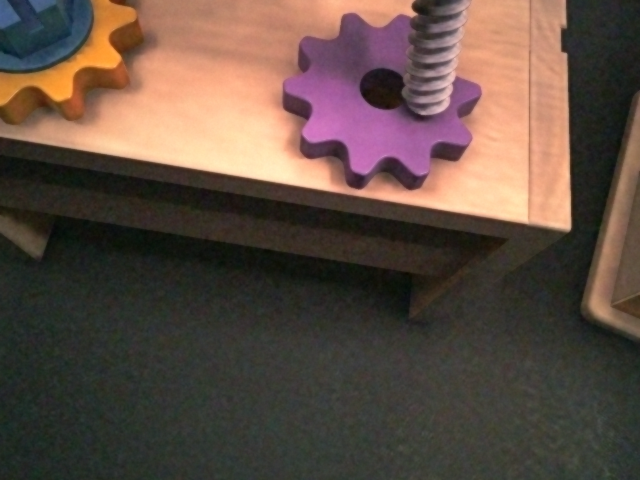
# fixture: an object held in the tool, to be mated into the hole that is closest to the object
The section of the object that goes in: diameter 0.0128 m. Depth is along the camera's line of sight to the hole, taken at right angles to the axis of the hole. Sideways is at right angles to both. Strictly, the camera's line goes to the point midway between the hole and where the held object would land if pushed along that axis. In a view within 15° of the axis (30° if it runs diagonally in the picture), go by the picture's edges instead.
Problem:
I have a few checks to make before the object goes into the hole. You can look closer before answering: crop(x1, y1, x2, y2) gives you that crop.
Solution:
crop(280, 0, 530, 250)
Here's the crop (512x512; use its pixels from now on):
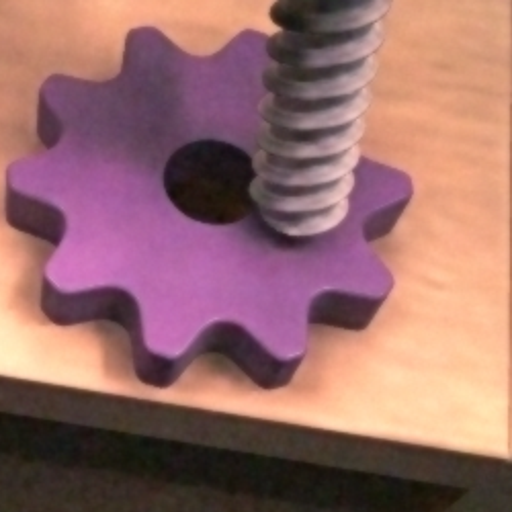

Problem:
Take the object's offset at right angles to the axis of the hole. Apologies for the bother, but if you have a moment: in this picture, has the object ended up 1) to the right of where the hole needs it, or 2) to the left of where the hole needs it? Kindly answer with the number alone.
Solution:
1

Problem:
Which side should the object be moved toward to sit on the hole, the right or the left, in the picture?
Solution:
left

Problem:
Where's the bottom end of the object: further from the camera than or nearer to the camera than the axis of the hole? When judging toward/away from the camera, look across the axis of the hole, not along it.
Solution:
nearer

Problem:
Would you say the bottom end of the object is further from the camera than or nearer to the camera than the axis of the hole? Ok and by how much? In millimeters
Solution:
1.1 mm nearer

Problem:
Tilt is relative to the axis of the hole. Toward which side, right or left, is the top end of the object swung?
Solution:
left

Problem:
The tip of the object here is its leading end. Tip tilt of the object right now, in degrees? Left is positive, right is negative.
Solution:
-11°

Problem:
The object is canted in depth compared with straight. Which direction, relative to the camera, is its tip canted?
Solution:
Toward the camera

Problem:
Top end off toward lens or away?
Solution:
away
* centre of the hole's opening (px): x=213, y=181
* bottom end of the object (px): x=303, y=208
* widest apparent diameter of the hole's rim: 100 px
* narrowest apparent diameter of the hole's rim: 82 px
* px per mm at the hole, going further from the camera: 6.3
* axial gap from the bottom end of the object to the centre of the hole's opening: 2.4 mm
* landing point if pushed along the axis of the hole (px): x=298, y=219
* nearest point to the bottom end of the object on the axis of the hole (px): x=216, y=169
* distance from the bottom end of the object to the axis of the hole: 12.1 mm
